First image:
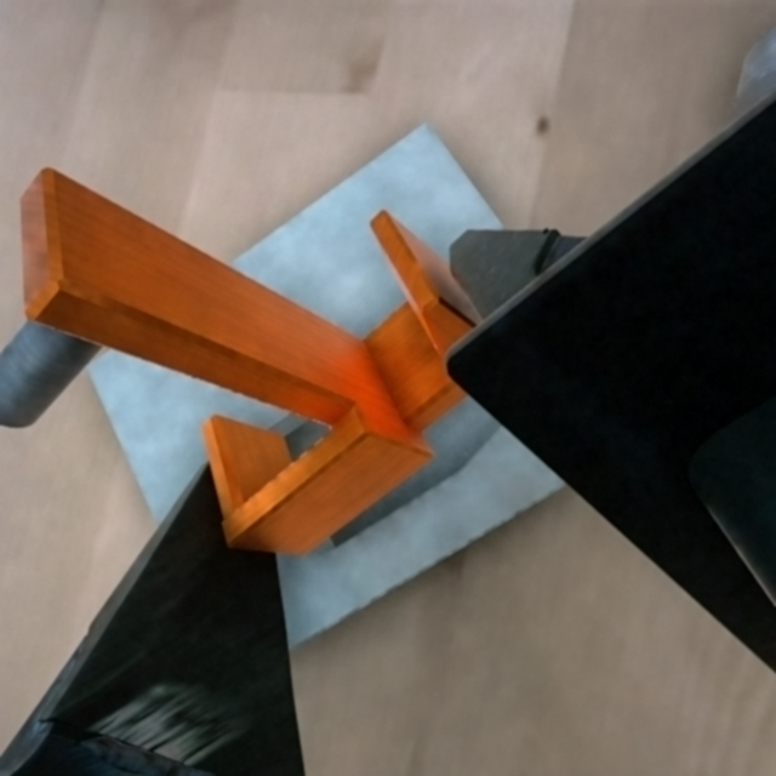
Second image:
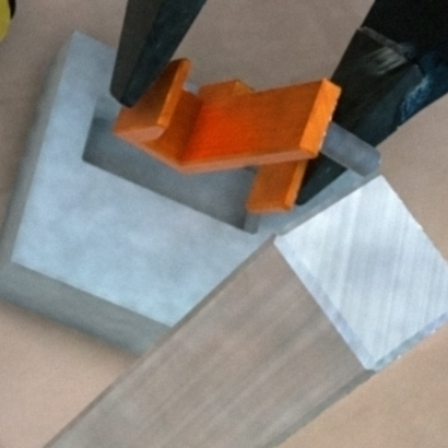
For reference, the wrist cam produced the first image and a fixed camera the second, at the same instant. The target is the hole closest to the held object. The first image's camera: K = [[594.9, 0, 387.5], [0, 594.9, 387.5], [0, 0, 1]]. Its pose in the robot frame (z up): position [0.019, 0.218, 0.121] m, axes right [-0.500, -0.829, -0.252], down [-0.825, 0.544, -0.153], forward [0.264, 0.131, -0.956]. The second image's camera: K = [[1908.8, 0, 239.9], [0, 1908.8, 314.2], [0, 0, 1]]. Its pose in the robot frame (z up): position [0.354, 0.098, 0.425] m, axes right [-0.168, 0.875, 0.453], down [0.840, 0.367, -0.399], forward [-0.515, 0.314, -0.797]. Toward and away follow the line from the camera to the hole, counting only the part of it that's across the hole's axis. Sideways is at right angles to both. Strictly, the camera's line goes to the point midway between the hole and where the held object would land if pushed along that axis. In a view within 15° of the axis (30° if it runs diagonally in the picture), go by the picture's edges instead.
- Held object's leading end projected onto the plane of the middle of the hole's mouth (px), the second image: [179, 156]
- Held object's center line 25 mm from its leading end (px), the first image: [281, 377]
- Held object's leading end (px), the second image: [199, 134]
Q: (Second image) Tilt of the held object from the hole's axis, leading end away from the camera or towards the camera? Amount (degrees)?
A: 12° away
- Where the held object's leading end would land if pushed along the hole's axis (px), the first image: [399, 425]
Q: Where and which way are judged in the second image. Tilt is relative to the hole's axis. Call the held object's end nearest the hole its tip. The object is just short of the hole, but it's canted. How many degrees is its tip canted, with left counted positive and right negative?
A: +20°
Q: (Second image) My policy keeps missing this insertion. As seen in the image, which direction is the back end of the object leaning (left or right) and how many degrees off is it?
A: Right, 20 degrees
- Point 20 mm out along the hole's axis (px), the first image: [370, 411]
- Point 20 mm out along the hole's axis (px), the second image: [210, 124]
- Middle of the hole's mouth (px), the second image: [179, 158]
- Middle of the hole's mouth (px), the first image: [398, 423]
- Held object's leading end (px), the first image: [382, 418]
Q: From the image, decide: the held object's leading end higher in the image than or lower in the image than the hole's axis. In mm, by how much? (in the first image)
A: 0 mm
